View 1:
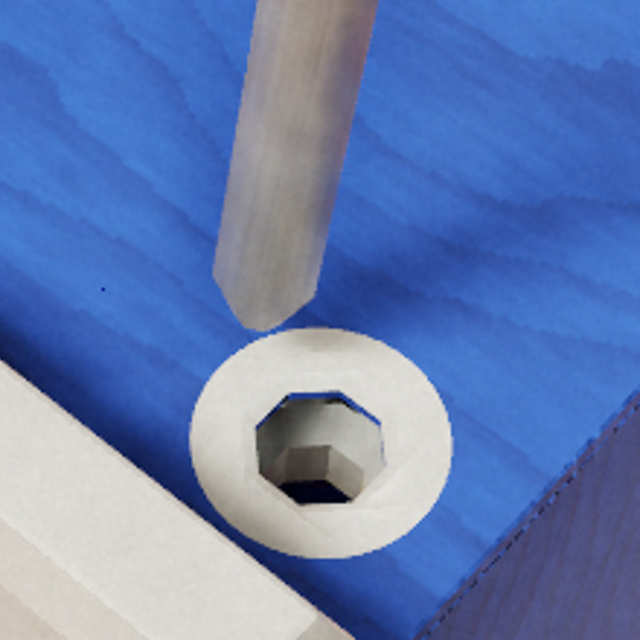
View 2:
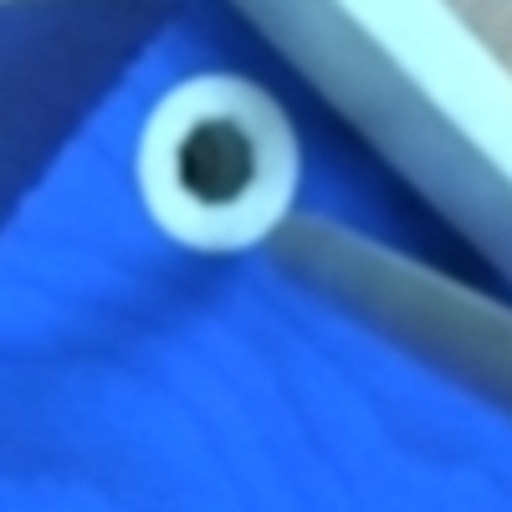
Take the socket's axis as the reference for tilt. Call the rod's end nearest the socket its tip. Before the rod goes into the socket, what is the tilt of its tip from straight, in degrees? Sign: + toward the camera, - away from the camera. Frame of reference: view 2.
-3.6°
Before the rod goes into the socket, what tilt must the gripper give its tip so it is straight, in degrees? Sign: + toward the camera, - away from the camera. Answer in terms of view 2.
+3.6°
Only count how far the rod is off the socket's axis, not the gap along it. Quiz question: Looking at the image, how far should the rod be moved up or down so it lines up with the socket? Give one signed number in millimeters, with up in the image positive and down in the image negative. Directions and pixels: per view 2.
+6.6 mm
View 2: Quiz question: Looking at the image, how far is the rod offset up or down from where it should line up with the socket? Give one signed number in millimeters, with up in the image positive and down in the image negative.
-6.6 mm
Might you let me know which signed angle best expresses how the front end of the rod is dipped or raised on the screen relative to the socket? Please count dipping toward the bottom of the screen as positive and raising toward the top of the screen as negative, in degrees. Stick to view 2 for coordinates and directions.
-8.0°
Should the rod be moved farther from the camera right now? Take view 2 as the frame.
No
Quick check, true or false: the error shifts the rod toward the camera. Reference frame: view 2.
False
